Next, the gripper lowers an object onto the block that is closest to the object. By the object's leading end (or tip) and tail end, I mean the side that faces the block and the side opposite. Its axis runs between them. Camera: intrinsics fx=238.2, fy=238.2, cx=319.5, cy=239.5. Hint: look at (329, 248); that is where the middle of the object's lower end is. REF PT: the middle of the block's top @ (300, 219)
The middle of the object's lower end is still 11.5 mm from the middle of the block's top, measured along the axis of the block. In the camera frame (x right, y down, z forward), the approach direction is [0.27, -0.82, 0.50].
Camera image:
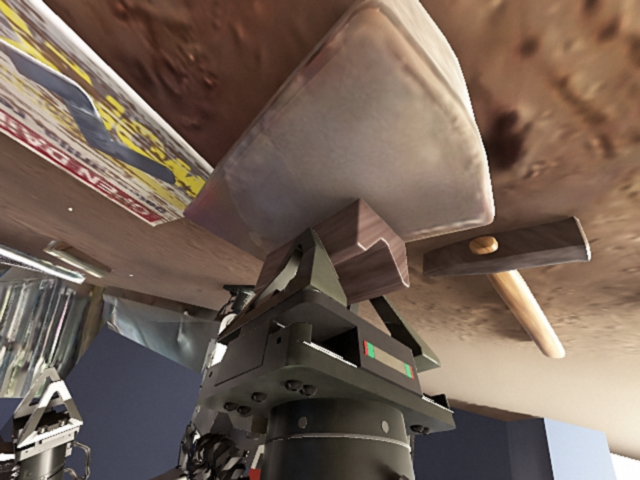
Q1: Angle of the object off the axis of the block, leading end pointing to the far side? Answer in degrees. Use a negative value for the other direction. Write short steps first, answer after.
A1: Leading end at (329, 248)
10 mm back along its center line: (327, 258)
If it were straight, that would be at (326, 259)
The difference has a component of 1.1 px to the near side
At about 0.59 px/mm, that's 1.1 / 0.59 = 1.9 mm
Its tail end leans asin(1.9 / 10) = 11° that way, so its leading end points to the far side
Answer: 11
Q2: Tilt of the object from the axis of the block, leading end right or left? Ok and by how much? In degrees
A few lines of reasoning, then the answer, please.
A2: Leading end at (329, 248)
10 mm back along its center line: (327, 258)
If it were straight, that would be at (326, 259)
The difference has a component of 1.1 px right
At about 1.31 px/mm, that's 1.1 / 1.31 = 0.8 mm
Its tail end leans asin(0.8 / 10) = 5° that way, so its leading end points left
Answer: left, 5°
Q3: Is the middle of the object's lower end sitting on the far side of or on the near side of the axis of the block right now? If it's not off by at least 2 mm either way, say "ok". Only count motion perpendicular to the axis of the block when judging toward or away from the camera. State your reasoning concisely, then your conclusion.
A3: Leading end at (329, 248), block at (300, 219)
Gap along the axis ≈ 11.5 mm
Pushed straight on, it lands at (332, 236)
Its miss has a component of 5.7 px to the far side
Scale that way ≈ 0.68 px/mm
Offset = 5.7 / 0.68 = 8.4 mm
Answer: far side
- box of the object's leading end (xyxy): [266, 195, 405, 281]
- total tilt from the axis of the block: 12°
